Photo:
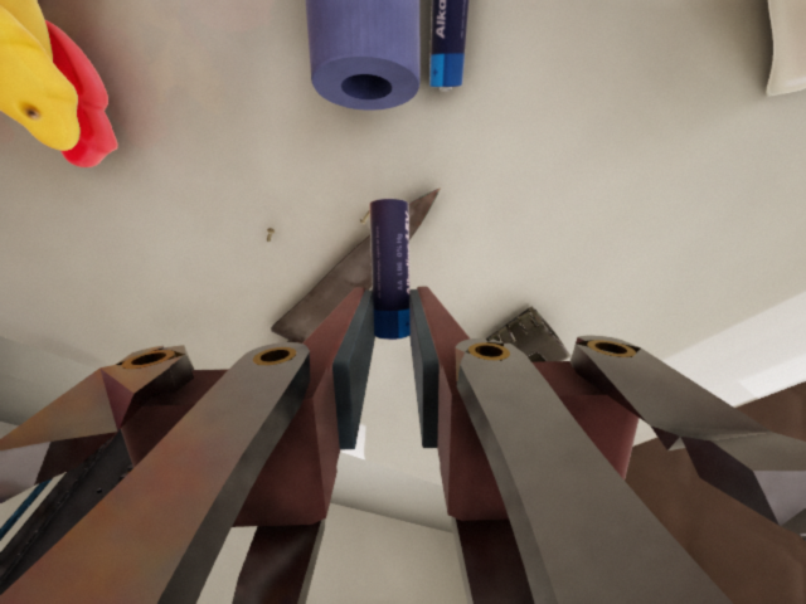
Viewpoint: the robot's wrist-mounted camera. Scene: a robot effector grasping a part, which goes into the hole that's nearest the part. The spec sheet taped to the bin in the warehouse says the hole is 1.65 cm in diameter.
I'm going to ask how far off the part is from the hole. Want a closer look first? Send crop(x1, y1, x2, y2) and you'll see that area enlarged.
crop(140, 0, 550, 410)
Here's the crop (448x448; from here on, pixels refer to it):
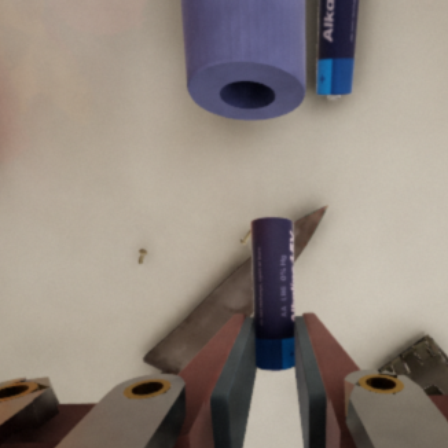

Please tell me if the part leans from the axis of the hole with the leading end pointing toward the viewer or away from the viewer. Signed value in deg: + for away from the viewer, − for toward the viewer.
+5

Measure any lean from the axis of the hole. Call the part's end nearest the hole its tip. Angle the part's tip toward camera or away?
toward

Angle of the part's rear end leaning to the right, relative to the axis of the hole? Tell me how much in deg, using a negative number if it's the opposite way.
0
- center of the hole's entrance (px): [247, 96]
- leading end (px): [271, 221]
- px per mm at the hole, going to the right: 3.4
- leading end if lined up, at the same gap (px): [252, 220]
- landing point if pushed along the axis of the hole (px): [268, 98]
